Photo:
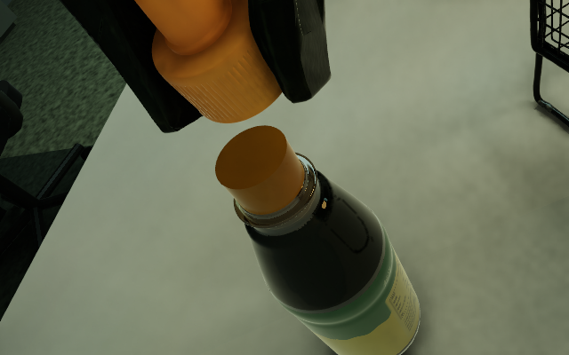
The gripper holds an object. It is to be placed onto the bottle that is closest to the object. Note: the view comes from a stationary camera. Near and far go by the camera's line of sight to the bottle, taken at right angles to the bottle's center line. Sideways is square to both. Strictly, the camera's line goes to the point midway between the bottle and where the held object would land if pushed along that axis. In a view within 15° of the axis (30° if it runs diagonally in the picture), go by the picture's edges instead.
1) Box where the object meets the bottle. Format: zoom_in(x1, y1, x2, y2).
zoom_in(50, 0, 390, 340)
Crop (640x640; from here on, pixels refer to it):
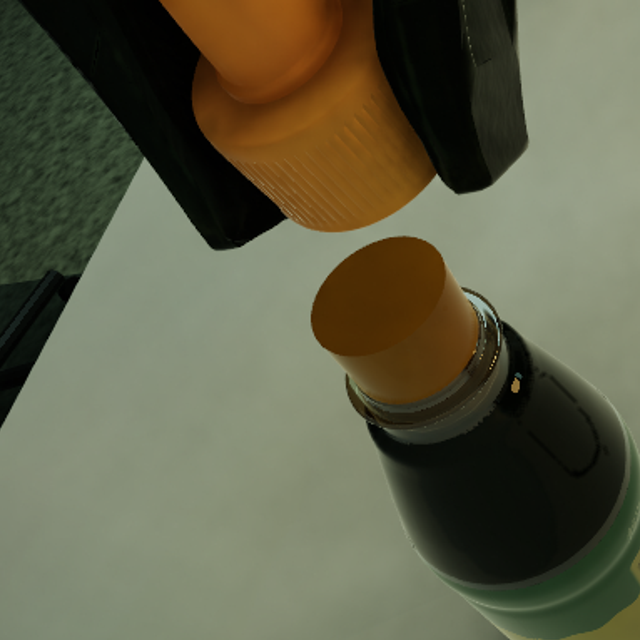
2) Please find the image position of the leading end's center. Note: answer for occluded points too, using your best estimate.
(363, 135)
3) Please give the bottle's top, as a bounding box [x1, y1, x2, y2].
[311, 236, 445, 357]
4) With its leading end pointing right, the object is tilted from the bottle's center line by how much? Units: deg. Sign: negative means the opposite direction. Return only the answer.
8
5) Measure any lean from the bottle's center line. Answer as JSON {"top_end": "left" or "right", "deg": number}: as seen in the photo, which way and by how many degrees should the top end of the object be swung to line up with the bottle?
{"top_end": "right", "deg": 8}
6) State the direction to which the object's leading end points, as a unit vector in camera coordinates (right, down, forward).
[0.43, 0.37, 0.82]
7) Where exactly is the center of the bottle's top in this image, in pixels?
(376, 293)
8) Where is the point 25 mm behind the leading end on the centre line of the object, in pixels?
(256, 16)
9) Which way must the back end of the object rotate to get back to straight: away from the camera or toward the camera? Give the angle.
Away from the camera, 10°
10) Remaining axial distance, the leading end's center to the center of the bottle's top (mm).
29 mm
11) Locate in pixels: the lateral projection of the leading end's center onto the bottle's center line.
(287, 175)
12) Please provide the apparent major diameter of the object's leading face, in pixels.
224 px
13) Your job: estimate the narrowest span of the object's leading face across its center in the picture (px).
154 px
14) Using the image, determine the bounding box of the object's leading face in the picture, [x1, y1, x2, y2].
[271, 43, 465, 234]
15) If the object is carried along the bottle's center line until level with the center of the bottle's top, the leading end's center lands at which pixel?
(442, 261)
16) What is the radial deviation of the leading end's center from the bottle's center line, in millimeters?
13 mm
